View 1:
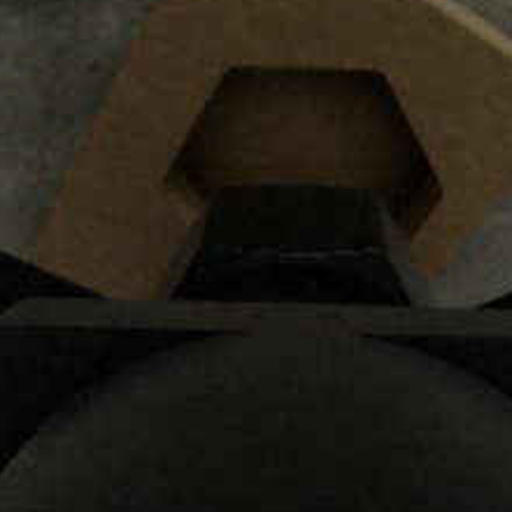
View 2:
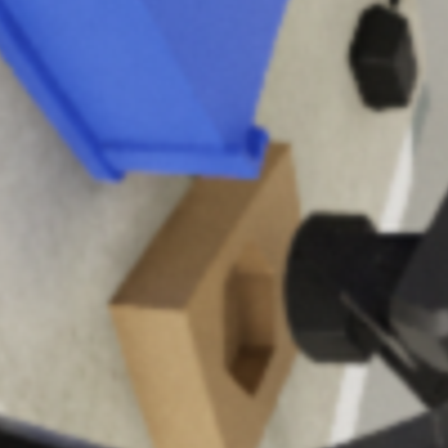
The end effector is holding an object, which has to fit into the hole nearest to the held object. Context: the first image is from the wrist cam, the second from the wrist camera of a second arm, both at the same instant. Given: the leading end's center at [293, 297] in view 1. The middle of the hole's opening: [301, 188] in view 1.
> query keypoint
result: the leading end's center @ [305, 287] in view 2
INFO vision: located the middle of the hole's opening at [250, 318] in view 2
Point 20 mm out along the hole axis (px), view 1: [297, 227]
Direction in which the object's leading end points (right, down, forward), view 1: [-0.02, -0.58, 0.82]
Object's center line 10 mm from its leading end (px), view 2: [327, 288]
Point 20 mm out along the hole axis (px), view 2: [293, 322]
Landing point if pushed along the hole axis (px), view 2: [257, 283]
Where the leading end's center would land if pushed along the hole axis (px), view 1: [298, 248]
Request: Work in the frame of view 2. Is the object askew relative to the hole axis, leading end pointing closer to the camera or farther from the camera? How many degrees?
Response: Farther, 0.8°
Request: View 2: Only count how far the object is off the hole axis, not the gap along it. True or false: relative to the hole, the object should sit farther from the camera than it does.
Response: False
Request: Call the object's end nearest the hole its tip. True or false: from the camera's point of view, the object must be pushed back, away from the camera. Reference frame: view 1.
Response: False
